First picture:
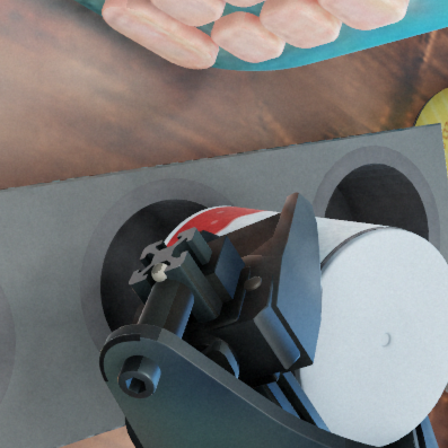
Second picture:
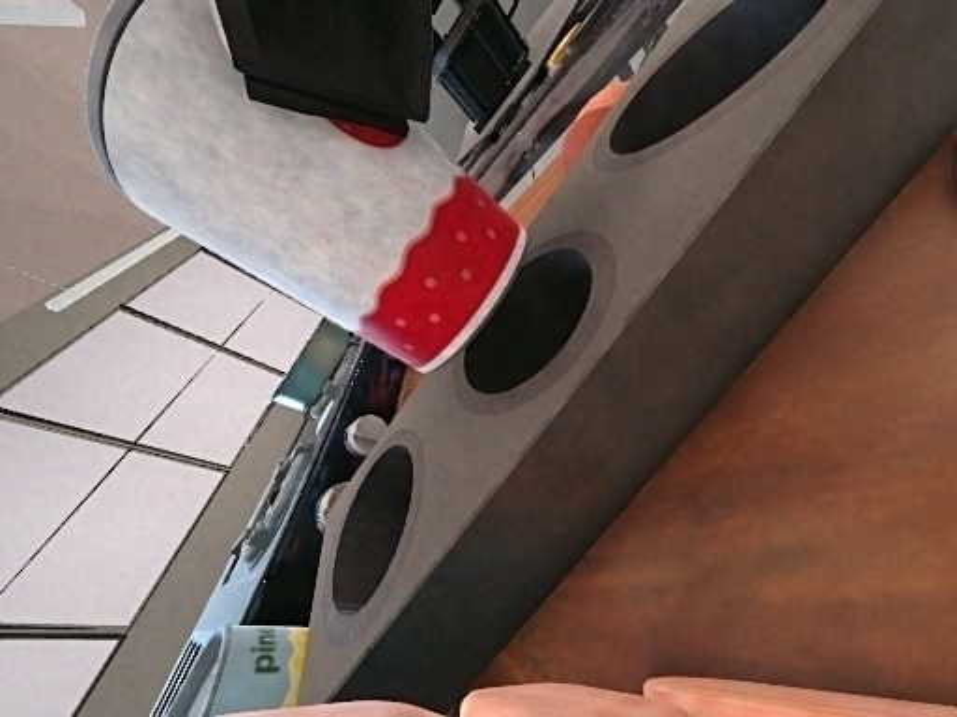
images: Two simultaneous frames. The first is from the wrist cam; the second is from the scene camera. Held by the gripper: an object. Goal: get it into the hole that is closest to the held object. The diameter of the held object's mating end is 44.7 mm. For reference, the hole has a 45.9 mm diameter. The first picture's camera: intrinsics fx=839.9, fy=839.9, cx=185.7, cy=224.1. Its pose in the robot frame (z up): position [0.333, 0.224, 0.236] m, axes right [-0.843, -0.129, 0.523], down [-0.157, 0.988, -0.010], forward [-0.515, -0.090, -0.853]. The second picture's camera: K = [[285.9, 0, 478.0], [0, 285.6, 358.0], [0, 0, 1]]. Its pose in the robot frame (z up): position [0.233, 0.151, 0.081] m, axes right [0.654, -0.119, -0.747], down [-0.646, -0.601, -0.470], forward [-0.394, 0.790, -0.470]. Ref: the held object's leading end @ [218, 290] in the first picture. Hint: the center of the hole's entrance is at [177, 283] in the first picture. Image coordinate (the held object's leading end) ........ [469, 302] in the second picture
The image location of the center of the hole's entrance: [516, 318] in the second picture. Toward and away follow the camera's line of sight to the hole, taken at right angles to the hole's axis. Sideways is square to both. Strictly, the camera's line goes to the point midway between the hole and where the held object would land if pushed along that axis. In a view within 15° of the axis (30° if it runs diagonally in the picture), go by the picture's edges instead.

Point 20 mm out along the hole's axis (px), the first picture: [218, 288]
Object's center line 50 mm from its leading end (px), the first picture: [351, 329]
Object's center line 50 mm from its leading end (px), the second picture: [271, 154]
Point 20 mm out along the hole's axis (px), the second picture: [460, 274]
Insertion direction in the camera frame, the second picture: [0.75, 0.47, 0.47]
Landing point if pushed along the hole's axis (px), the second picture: [504, 328]
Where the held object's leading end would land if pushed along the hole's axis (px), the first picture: [191, 287]
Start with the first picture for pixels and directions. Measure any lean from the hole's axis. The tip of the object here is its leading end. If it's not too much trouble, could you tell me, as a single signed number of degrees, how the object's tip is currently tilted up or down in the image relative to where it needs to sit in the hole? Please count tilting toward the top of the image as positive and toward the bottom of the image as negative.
+6°
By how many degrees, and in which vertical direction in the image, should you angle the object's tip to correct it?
6° down
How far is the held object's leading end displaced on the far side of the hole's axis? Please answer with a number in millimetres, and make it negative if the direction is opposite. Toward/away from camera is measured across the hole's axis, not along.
4.5
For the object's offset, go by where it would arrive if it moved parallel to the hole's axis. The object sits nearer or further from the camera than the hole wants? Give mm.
Further, 4.5 mm.
